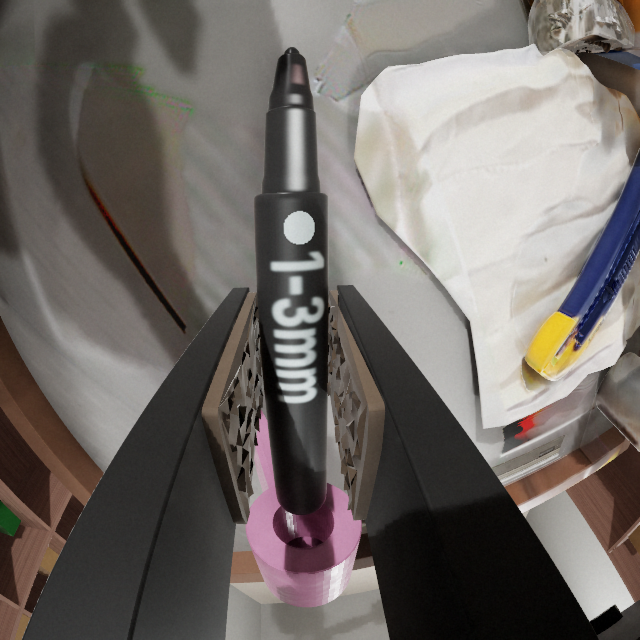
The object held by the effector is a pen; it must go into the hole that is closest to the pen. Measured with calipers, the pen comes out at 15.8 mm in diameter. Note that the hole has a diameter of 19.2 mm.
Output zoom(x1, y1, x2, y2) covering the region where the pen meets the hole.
zoom(160, 350, 450, 640)
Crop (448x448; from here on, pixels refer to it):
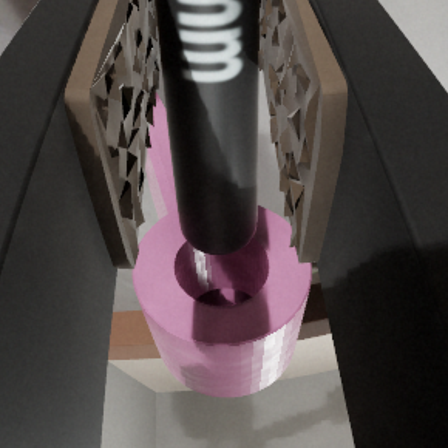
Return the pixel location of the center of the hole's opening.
[221, 265]
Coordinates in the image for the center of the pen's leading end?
[218, 229]
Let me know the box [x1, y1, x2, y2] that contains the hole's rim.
[173, 228, 269, 306]
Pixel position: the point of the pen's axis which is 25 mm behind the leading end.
[213, 141]
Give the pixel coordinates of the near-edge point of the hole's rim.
[224, 306]
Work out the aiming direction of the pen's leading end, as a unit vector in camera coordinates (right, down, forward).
[0.00, 0.95, 0.31]
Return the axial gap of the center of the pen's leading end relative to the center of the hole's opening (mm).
2.6 mm
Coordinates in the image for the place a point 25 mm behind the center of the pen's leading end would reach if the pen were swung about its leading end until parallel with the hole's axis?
[214, 152]
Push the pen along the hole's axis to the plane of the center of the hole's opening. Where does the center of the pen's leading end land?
[219, 236]
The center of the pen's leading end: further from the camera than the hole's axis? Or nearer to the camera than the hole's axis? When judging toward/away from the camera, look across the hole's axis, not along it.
Further
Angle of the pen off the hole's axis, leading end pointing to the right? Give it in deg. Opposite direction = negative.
0
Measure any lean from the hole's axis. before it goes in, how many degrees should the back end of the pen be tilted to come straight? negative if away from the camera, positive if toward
+6°
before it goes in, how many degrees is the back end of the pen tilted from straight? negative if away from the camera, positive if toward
-6°
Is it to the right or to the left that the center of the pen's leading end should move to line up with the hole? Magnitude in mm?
Right, 0.1 mm
